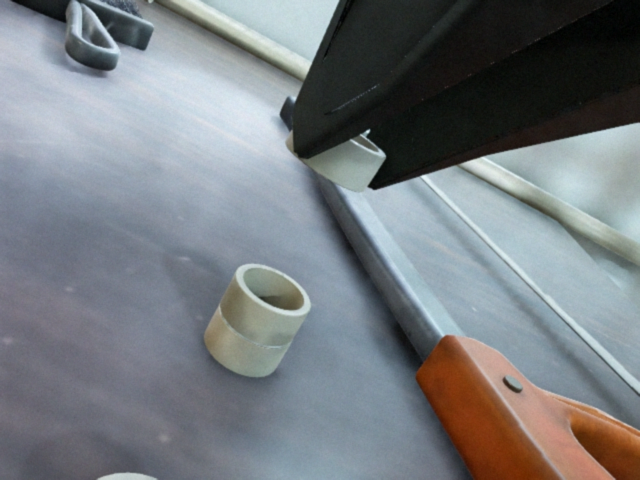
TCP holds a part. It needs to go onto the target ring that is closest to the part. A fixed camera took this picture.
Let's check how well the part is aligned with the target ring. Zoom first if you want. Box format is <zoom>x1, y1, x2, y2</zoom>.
<zoom>150, 60, 420, 330</zoom>
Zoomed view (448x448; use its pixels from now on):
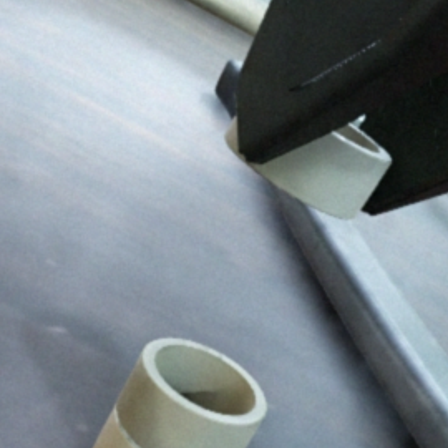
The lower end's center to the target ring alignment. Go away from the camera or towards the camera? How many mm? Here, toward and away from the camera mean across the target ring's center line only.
3 mm away
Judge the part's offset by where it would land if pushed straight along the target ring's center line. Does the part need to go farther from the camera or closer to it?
Farther from the camera, by 3 mm.
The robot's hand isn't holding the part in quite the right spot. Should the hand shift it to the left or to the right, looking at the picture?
It should shift it to the right.
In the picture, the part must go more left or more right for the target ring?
More right
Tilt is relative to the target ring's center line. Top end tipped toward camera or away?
away
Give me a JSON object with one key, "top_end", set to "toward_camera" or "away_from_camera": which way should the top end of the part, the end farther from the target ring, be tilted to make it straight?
{"top_end": "toward_camera"}
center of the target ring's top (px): (206, 378)
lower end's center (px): (289, 177)
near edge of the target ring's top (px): (189, 409)
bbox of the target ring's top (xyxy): [142, 337, 266, 424]
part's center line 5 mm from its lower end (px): (309, 146)
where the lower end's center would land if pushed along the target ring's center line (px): (182, 375)
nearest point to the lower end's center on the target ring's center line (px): (313, 185)
